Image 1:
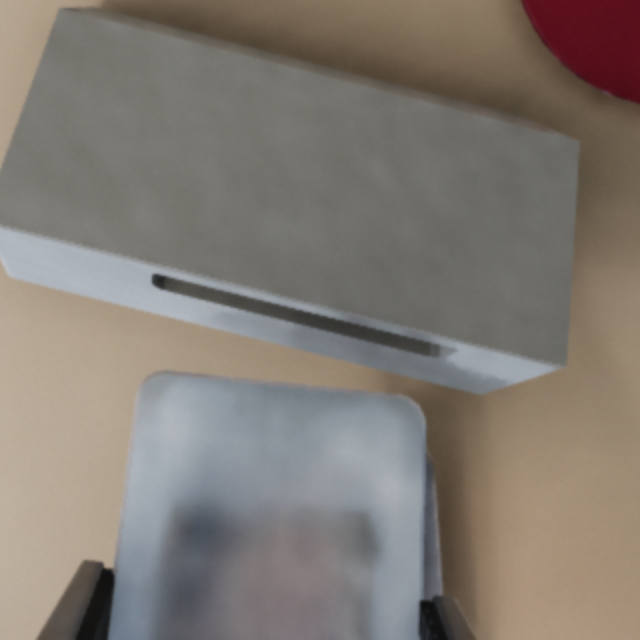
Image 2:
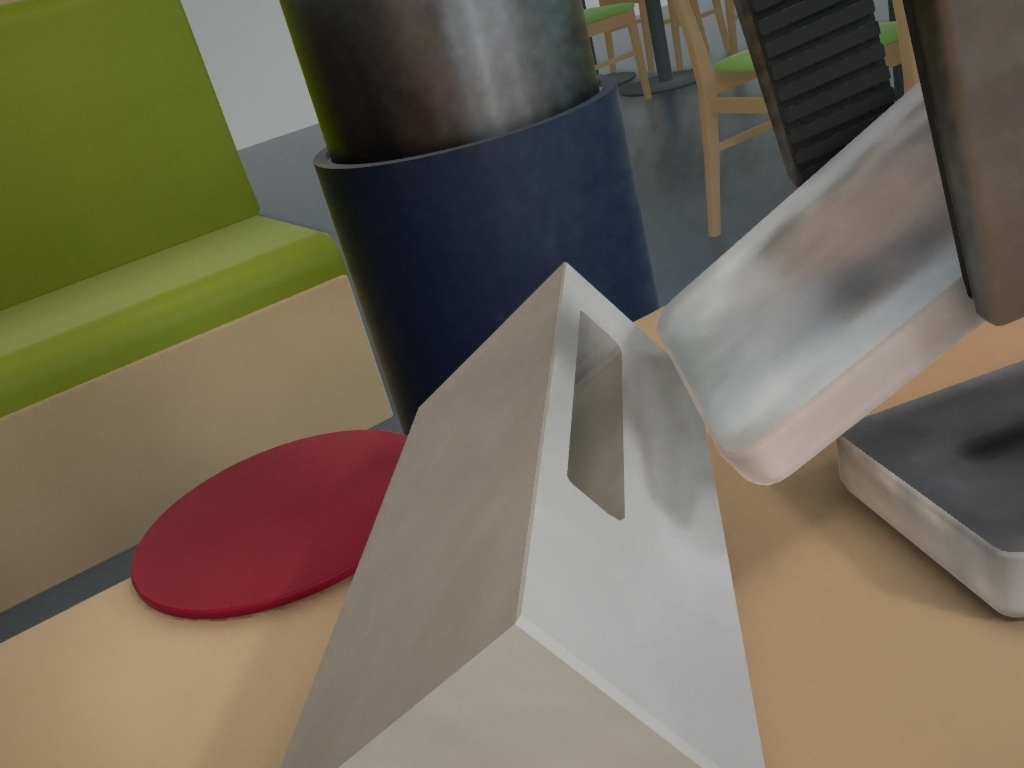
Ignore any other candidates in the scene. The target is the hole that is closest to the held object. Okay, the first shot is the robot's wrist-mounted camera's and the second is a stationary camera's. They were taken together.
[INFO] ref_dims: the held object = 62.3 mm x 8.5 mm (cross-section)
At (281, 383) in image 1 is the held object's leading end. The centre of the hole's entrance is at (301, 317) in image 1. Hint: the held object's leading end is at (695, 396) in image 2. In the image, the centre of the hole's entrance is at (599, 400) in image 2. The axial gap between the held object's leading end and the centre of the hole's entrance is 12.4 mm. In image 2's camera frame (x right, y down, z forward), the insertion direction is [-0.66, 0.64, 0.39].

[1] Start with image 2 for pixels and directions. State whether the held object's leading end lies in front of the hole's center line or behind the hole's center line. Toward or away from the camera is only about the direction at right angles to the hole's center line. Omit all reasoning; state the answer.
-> behind
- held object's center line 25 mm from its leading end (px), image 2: (809, 300)
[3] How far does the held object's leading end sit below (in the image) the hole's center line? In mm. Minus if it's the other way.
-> +10.6
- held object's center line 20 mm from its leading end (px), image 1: (274, 480)
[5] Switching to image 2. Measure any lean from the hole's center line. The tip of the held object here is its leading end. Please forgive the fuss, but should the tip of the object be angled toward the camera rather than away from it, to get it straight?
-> No
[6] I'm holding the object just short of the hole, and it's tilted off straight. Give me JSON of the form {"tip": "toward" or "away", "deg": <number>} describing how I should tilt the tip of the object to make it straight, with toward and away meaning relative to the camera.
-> {"tip": "away", "deg": 8}
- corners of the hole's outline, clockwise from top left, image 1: (152, 272), (460, 350), (440, 359), (150, 287)
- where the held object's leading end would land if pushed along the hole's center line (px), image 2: (644, 439)
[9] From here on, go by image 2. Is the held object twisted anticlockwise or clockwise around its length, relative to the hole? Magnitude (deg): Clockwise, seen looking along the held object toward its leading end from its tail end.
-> 5° anticlockwise
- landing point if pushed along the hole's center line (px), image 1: (292, 328)
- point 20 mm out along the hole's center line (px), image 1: (283, 412)
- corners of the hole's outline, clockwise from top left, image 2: (580, 309), (621, 346), (625, 527), (566, 479)
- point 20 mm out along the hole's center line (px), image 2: (682, 325)
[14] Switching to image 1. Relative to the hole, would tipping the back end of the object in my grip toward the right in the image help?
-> No
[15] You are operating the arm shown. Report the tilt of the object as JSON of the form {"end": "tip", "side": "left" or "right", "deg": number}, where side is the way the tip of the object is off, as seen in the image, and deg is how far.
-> {"end": "tip", "side": "left", "deg": 7}
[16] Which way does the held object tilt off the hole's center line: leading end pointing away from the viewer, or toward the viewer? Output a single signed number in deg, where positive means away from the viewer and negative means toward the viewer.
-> -5
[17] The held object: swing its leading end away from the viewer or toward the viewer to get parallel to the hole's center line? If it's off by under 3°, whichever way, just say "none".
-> away
